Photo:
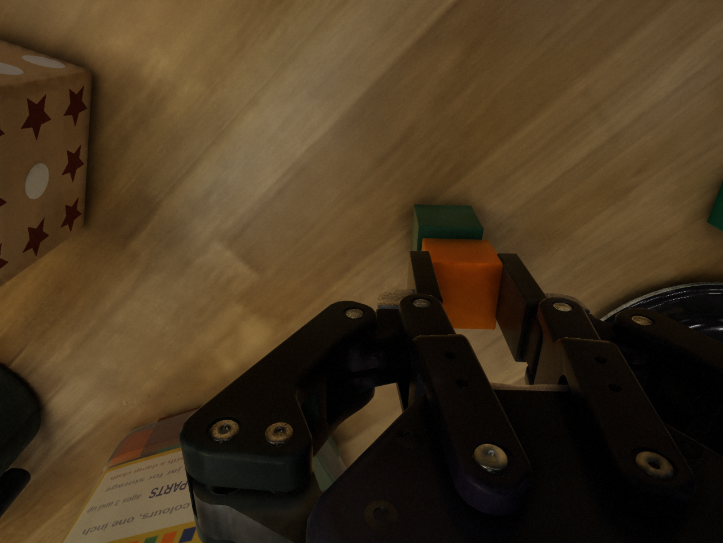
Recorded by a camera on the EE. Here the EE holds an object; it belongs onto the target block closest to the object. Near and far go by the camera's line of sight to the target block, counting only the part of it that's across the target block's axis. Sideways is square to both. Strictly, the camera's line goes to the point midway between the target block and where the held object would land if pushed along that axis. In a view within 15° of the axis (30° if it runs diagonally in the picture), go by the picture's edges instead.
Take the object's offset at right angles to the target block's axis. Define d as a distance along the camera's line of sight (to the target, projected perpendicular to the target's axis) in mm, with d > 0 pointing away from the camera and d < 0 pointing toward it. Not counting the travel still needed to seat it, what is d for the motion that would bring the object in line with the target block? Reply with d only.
-5.3
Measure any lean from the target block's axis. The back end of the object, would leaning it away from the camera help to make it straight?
Yes
